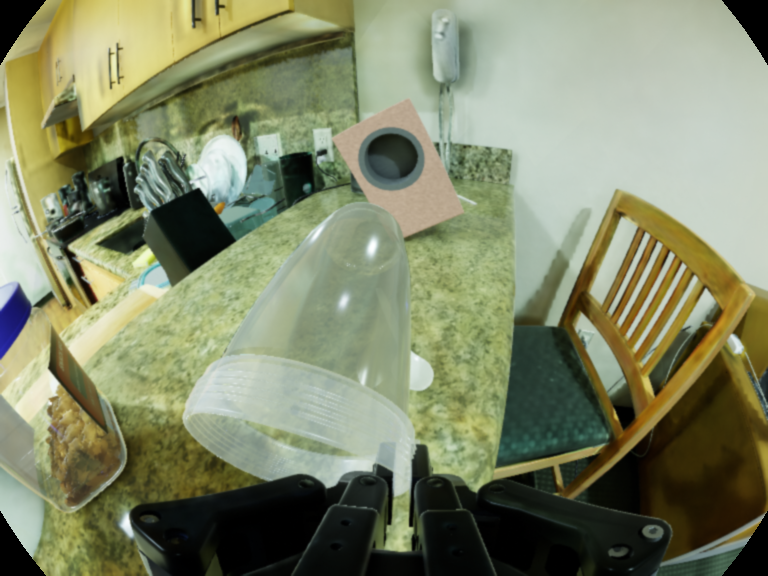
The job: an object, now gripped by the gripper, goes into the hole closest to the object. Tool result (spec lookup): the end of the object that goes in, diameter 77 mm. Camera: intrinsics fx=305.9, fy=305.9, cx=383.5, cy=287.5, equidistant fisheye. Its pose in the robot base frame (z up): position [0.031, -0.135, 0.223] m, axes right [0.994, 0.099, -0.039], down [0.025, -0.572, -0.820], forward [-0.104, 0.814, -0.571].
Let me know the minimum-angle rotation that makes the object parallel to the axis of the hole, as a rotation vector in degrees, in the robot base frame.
[-4, 0, 2]

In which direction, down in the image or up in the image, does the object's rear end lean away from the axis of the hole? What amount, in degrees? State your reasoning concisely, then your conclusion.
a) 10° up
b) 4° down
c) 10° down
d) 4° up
Leading end at (364,236)
50 mm back along its center line: (352,271)
If it were straight, that would be at (353,267)
The difference has a component of 4.6 px down in the image
At about 1.2 px/mm, that's 4.6 / 1.2 = 3.8 mm
Its rear end leans asin(3.8 / 50) = 4° that way, so its leading end points up in the image
=> b

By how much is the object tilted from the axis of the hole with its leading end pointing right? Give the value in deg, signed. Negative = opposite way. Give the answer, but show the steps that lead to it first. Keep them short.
Leading end at (364,236)
50 mm back along its center line: (352,271)
If it were straight, that would be at (353,267)
The difference has a component of 1.9 px left
At about 1.39 px/mm, that's 1.9 / 1.39 = 1.4 mm
Its rear end leans asin(1.4 / 50) = 2° that way, so its leading end points right
=> 2

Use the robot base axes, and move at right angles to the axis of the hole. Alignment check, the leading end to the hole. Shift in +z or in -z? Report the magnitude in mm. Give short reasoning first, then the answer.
Move right ≈ 7.3 mm, along [1.00, 0.01, -0.04]
Move down in the image ≈ -24.3 mm, along [-0.04, 0.00, -1.00]
z: 7.3 × -0.04 + -24.3 × -1.0 = 24.0 mm
=> +z, 24.0 mm

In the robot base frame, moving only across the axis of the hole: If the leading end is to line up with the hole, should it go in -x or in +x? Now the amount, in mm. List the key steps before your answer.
Move right ≈ 7.3 mm, along [1.00, 0.01, -0.04]
Move down in the image ≈ -24.3 mm, along [-0.04, 0.00, -1.00]
x: 7.3 × 1.0 + -24.3 × -0.04 = 8.3 mm
=> +x, 8.3 mm

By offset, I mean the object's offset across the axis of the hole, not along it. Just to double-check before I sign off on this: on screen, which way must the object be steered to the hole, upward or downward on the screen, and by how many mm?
Upward, 24.3 mm

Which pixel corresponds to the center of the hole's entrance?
(391,159)

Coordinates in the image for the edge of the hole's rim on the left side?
(363,159)

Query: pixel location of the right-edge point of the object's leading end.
(402,238)

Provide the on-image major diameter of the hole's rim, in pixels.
54 px

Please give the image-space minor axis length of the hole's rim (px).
51 px

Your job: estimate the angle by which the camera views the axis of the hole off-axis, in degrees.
12°

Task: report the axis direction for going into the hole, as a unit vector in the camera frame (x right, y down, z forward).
[0.09, -0.57, 0.82]

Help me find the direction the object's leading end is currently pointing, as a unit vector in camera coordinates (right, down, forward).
[0.12, -0.63, 0.77]

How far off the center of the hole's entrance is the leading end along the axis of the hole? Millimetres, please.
Can't tell exactly when looking along the axis: about 192 to 238 mm. A look from the side would settle it.

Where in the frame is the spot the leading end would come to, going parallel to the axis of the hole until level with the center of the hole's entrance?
(386,175)
